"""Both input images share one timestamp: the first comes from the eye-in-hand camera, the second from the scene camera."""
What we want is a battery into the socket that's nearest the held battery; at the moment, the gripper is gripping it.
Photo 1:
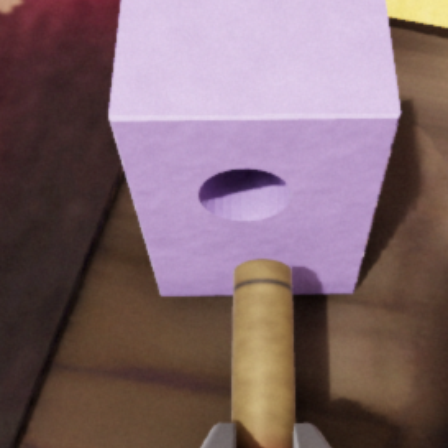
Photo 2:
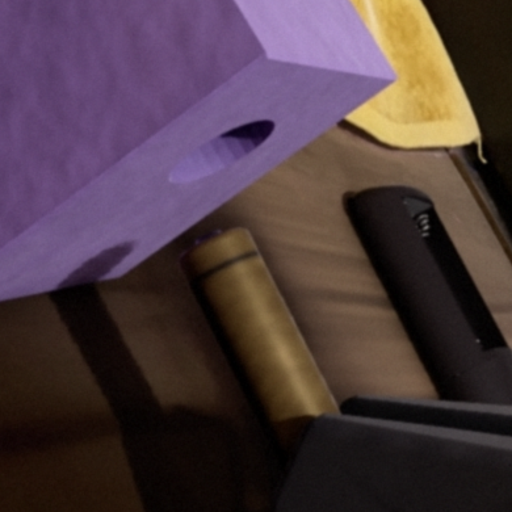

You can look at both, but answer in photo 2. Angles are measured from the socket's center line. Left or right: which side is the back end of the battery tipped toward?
Left

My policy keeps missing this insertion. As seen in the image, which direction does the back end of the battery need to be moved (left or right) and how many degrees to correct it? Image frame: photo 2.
Right, 4 degrees

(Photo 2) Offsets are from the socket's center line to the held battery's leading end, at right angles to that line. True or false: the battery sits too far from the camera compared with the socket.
True

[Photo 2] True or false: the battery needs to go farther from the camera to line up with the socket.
False
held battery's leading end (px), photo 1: [262, 263]
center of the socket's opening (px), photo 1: [245, 196]
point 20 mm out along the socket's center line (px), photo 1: [245, 304]
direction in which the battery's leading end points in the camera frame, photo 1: [-0.01, -0.91, 0.40]
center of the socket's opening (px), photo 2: [223, 151]
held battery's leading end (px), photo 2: [207, 236]
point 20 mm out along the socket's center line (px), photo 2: [298, 277]
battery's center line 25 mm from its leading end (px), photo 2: [289, 397]
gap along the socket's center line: 8 mm
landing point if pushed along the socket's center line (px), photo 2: [180, 190]
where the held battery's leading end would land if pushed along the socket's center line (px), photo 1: [261, 226]

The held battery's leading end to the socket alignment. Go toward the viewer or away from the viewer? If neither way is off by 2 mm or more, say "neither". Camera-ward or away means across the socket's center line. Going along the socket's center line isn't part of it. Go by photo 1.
toward
